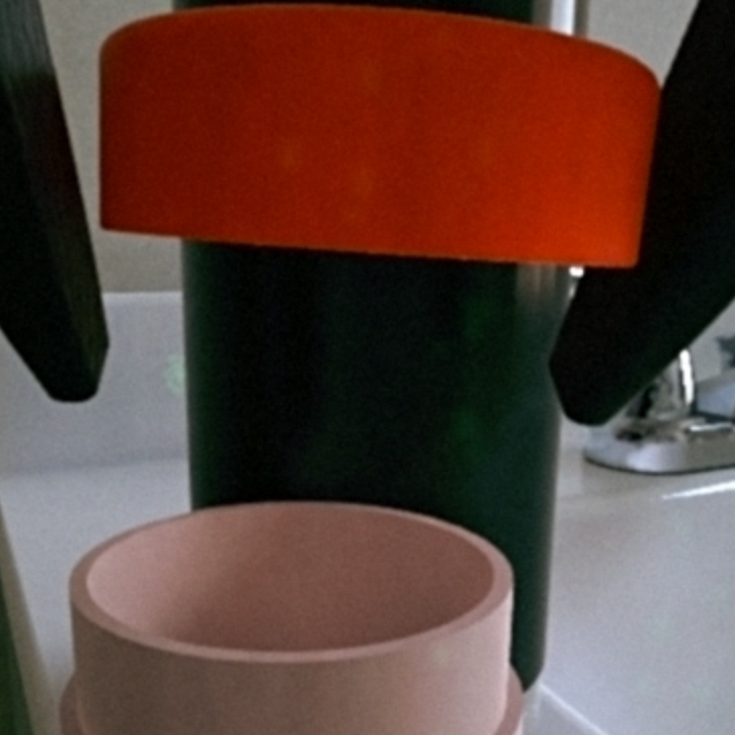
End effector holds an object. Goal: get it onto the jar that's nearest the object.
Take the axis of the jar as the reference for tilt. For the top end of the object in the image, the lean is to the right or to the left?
right

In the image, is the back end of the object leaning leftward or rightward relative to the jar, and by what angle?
Rightward, 3°

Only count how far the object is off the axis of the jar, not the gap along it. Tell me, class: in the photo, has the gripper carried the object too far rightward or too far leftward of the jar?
It has carried it too far rightward.

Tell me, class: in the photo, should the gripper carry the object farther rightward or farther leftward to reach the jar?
It should carry it farther leftward.
